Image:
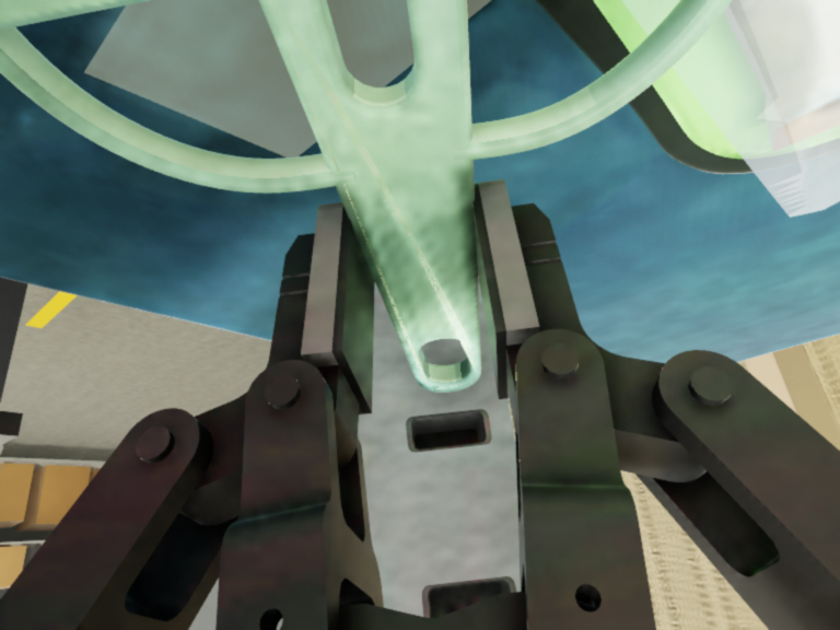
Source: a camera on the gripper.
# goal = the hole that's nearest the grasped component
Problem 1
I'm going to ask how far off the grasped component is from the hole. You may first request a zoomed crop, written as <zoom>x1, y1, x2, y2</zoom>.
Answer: <zoom>240, 170, 600, 530</zoom>
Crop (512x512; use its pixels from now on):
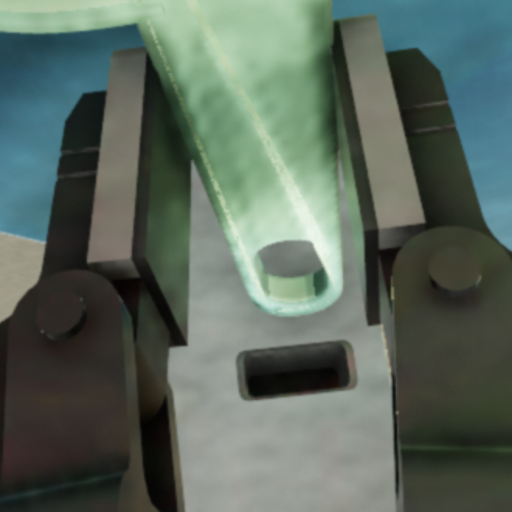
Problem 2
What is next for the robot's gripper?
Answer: Swing the grasped component's rear end 6 degrees to the right and 13 degrees toward the bottom of the picture, pivoting on its leading end. Roll it 2 degrees anticlockwise, as seen from its rear end. Move the grasped component 10.8 mm toward the bottom of the picture. Then guide it straight in.
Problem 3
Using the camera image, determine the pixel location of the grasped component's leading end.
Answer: [297, 303]
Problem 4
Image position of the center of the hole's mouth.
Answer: [296, 370]
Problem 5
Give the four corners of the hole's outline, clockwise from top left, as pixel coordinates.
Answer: [242, 353], [344, 342], [351, 386], [246, 398]
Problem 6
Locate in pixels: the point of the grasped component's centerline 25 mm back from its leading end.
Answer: [285, 233]
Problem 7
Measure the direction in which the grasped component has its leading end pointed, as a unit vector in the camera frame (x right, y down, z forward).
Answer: [0.13, 0.60, 0.79]
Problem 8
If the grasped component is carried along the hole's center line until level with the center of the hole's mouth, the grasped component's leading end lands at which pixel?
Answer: [296, 321]
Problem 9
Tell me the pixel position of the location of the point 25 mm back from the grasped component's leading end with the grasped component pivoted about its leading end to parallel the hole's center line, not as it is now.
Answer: [301, 260]
